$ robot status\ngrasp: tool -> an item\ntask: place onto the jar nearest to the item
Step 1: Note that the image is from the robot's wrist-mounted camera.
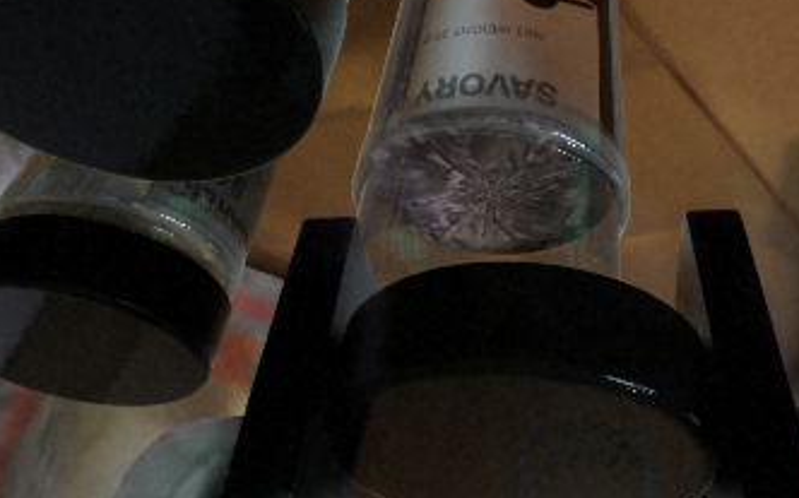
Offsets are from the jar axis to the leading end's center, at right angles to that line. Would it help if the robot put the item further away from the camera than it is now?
Yes
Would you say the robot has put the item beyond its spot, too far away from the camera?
No
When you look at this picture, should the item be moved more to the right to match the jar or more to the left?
left
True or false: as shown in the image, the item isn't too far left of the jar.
True
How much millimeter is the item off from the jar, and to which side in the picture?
6 mm to the right
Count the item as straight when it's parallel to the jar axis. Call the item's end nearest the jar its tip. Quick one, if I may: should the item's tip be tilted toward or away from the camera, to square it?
Toward
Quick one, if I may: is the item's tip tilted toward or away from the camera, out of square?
Away
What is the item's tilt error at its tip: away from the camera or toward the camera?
The tip is off by 2.7° away from the camera.
